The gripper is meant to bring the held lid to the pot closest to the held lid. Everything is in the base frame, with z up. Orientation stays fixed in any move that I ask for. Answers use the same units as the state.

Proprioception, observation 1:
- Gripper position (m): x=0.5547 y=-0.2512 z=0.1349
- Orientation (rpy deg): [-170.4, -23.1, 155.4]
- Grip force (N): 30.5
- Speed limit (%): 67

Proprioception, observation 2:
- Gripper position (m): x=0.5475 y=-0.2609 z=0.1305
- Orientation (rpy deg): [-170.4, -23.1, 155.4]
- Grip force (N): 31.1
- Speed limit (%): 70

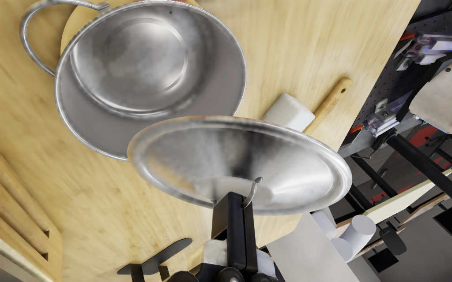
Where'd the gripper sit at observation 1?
x=0.5547 y=-0.2512 z=0.1349
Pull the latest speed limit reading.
70%
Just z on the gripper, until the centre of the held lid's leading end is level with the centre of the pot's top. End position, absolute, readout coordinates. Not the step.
x=0.5475 y=-0.2609 z=0.0682
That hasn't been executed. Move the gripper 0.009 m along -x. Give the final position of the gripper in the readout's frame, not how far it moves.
x=0.5385 y=-0.2609 z=0.1305
